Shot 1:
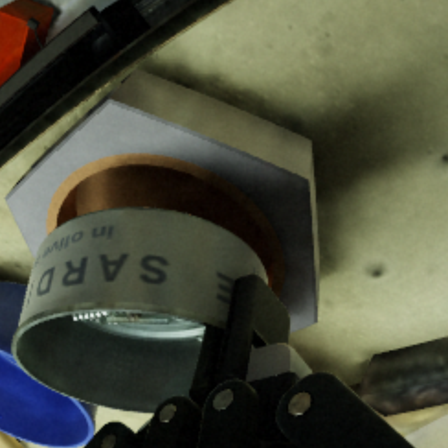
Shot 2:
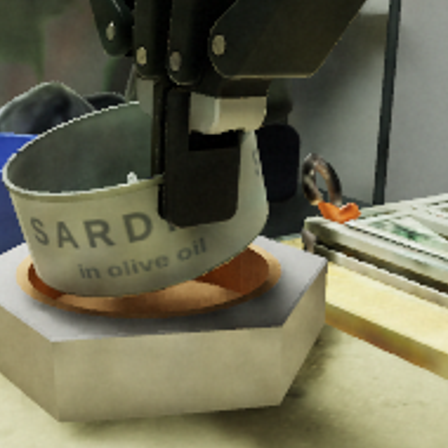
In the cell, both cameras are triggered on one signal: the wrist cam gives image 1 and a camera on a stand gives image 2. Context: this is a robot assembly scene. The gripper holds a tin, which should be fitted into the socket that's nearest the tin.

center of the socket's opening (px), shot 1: (160, 262)
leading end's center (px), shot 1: (150, 281)
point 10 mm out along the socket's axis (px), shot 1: (152, 281)
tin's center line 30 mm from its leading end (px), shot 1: (142, 359)
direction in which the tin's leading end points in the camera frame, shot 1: [0.03, -0.81, 0.58]
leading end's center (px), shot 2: (150, 234)
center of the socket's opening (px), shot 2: (148, 265)
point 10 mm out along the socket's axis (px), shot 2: (148, 237)
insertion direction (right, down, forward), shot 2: [-0.08, 0.95, 0.31]
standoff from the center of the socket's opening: 0.011 m
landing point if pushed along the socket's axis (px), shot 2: (151, 265)
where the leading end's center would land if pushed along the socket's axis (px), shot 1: (158, 260)
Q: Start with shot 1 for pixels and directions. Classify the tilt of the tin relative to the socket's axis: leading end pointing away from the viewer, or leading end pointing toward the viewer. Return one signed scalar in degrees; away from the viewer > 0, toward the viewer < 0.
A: -8
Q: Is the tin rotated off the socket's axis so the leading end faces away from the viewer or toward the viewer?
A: toward
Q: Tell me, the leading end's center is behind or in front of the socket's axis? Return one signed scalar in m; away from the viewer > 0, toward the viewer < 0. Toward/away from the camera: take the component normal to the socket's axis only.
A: -0.001
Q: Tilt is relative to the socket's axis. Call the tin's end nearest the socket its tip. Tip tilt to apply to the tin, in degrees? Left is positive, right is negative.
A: -13°
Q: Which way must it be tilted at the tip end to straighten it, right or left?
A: right
